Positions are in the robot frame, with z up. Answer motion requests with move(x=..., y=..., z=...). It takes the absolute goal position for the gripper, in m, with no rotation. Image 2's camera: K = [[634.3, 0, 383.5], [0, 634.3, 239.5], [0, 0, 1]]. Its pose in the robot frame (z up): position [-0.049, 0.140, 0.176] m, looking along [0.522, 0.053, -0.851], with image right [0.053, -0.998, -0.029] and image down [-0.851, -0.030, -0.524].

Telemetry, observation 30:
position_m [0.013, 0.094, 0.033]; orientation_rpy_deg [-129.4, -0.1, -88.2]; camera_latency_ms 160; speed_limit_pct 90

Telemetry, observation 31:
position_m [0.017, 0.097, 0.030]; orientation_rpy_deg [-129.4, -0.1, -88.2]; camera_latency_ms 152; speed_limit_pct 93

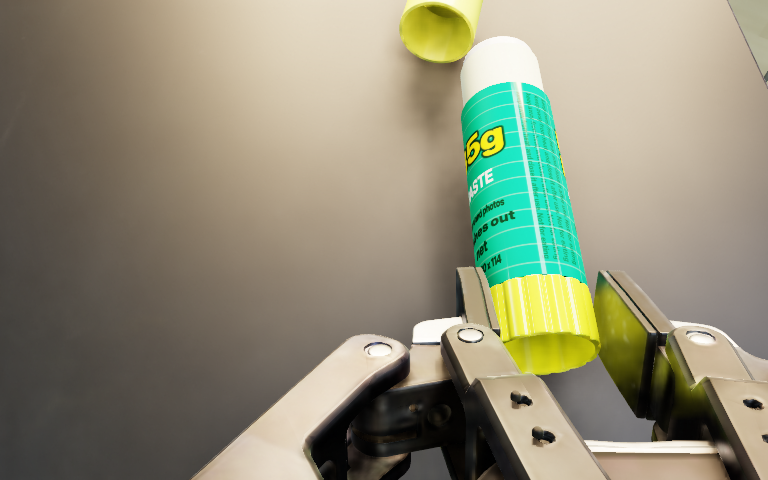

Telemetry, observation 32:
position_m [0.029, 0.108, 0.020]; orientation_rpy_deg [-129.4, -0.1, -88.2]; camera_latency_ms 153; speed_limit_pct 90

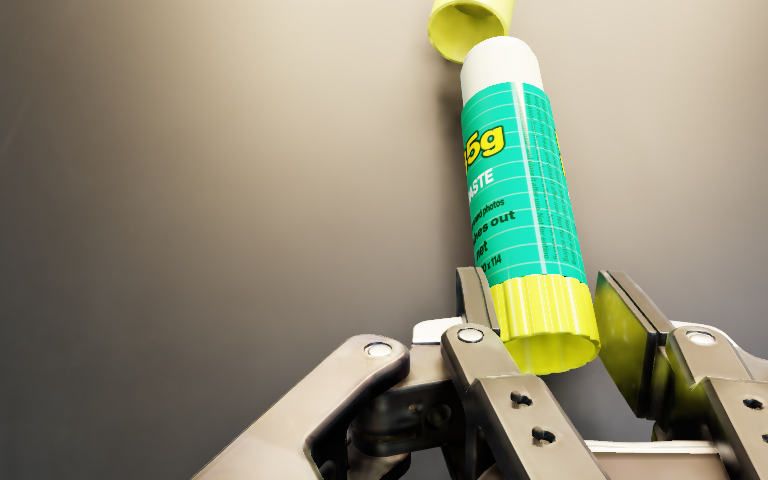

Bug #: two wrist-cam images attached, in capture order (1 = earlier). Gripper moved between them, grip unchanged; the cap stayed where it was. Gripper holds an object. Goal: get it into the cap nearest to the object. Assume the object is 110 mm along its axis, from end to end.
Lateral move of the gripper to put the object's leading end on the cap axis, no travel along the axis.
move(x=0.031, y=0.121, z=0.019)
